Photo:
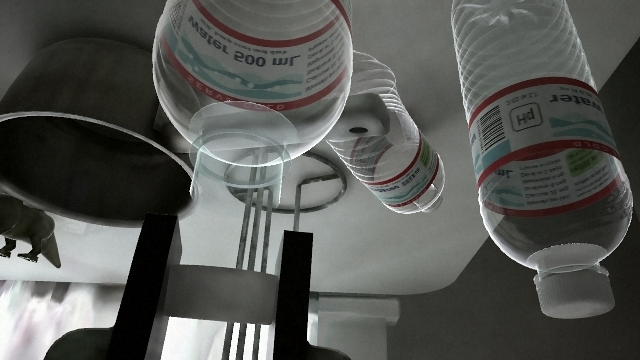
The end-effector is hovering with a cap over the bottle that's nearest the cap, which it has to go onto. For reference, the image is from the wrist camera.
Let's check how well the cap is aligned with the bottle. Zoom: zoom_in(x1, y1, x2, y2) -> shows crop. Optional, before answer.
zoom_in(120, 40, 440, 360)
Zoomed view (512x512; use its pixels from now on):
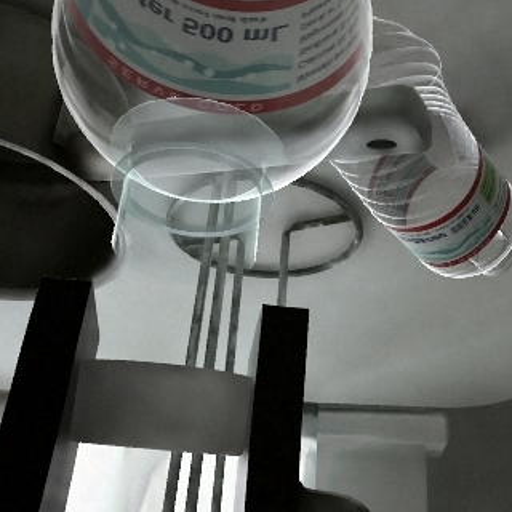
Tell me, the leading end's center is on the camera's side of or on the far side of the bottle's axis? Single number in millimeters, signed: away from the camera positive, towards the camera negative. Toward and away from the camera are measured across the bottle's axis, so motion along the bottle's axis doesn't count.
0
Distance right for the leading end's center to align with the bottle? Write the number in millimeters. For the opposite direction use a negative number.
0
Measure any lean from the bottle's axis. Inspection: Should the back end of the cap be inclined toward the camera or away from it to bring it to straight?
The back end should be inclined 15° toward the camera.
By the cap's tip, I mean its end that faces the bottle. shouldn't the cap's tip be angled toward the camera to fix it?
no
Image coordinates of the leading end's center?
x=168, y=372
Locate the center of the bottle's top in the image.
x=192, y=197
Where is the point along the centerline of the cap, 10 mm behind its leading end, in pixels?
x=158, y=440
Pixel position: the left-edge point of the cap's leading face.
x=75, y=362
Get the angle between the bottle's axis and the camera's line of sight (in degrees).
57
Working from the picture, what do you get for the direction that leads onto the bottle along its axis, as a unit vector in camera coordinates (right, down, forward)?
[0.03, -0.85, 0.53]
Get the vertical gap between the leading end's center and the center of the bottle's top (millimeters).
32
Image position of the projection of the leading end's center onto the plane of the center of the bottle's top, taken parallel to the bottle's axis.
x=193, y=197
